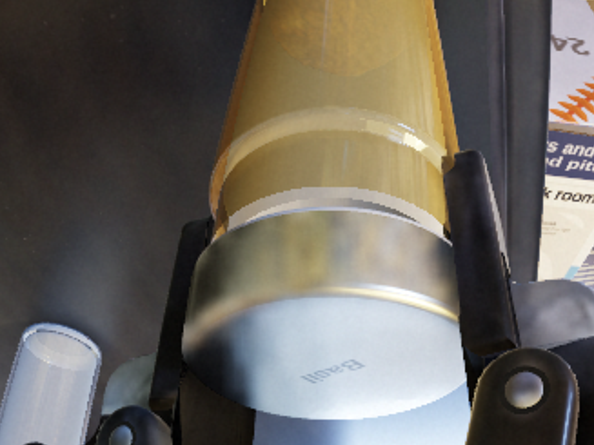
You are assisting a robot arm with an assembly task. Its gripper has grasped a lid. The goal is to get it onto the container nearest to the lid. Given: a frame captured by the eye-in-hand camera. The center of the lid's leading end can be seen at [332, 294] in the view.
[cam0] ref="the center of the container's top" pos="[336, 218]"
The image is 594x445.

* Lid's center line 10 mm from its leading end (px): [332, 351]
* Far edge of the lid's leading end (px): [330, 356]
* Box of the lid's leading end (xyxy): [191, 204, 471, 356]
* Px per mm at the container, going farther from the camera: 4.0
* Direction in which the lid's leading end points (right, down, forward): [-0.05, -0.77, 0.64]
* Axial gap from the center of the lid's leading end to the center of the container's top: 12.7 mm
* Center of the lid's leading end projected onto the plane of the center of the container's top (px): [334, 232]
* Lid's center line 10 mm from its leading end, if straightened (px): [330, 350]

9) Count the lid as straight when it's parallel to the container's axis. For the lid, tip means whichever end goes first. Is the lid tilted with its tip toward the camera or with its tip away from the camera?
It's tilted 2° with its tip toward the camera.

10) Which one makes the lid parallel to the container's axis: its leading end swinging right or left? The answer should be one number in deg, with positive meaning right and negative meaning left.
1

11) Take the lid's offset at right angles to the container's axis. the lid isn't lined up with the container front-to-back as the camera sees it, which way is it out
back, away from the camera

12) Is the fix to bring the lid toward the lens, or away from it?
Toward the lens, 3.7 mm.

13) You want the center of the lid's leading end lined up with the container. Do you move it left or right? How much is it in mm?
0.2 mm right
